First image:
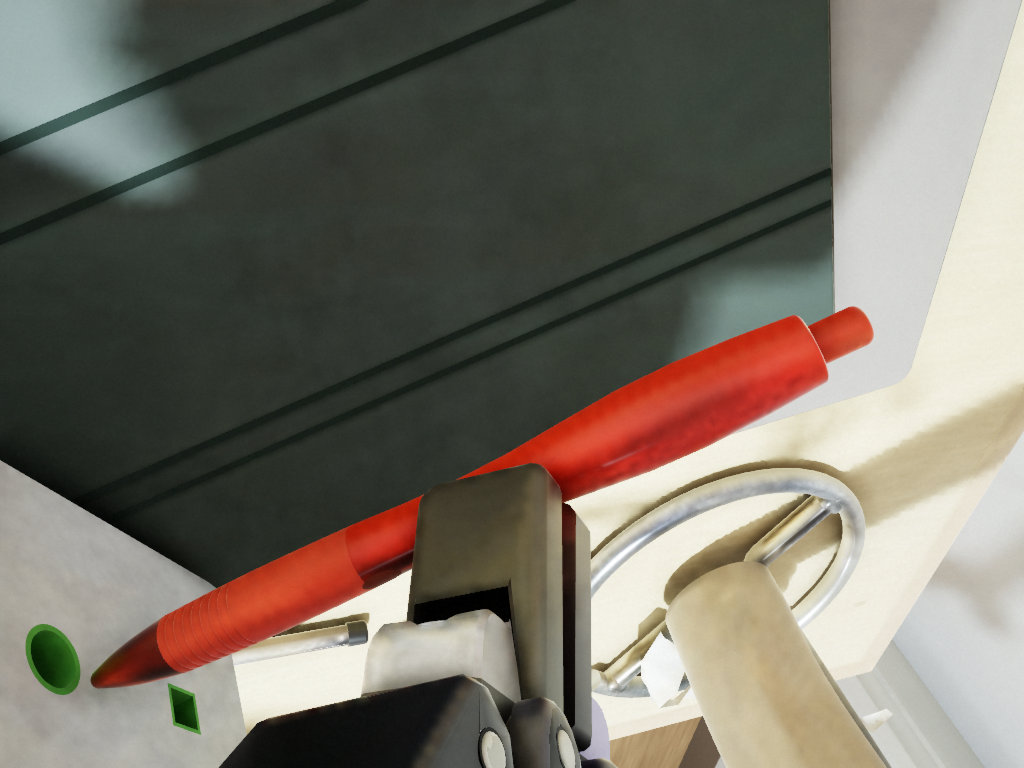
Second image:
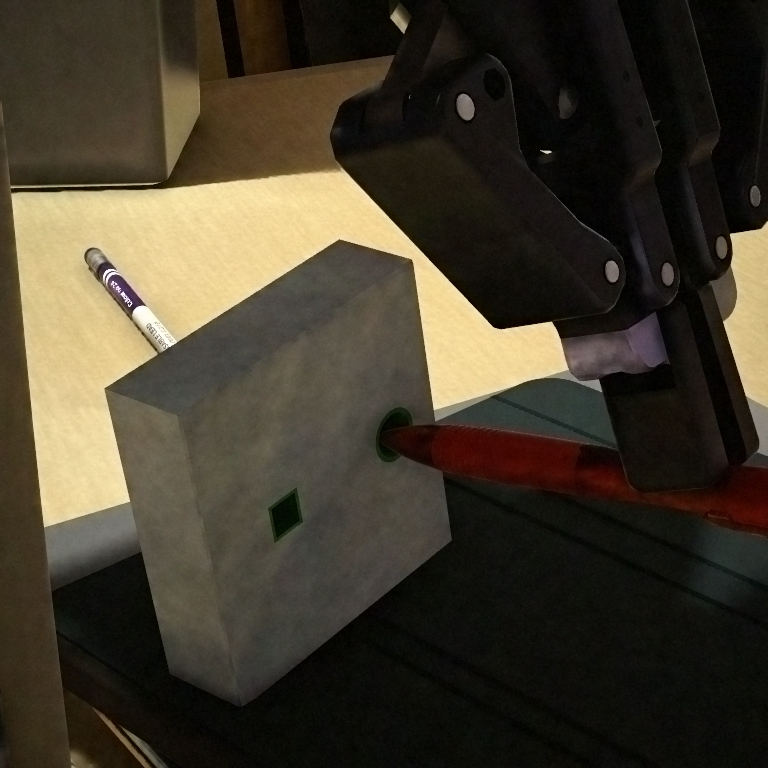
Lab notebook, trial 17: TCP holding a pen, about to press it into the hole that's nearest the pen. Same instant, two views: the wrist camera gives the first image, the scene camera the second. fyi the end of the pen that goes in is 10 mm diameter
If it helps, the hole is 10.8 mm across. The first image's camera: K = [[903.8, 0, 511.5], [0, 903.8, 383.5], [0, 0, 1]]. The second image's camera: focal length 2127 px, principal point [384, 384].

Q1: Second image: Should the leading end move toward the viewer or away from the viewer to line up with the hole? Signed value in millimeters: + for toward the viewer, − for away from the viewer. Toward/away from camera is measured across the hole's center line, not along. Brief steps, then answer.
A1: The second image: leading end at [383, 437], hole at [394, 434]
The first image: leading end at [95, 681], hole at [53, 658]
Let g be the gap along the axis, d the offset away from the second image's camera, and s the offset downward in the second image
s ≈ 1.5 mm
In the second image it looks -2.2 mm out along the axis: 0.8 g + 0.6 d = -2.2
In the first image it looks 7.0 mm across the axis (down is positive): -0.98 d - 0.22 s = 7.0
Solving: g = 2.9 mm, d = -7.5 mm
So: -7.5

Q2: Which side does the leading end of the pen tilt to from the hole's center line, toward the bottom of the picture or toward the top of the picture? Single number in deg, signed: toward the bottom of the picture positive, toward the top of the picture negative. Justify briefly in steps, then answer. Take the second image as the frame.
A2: Leading end at [383, 437]
50 mm back along its center line: [565, 466]
If it were straight, that would be at [558, 498]
The difference has a component of 32.9 px toward the top of the picture
At about 4.67 px/mm, that's 32.9 / 4.67 = 7.0 mm
Its rear end leans asin(7.0 / 50) = 8° that way, so its leading end points toward the bottom of the picture
So: 8
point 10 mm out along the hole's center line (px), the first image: [102, 632]
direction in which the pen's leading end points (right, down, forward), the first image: [-0.88, 0.43, 0.18]
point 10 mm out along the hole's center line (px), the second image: [427, 446]
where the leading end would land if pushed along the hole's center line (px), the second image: [373, 434]
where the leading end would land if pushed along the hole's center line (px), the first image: [81, 688]
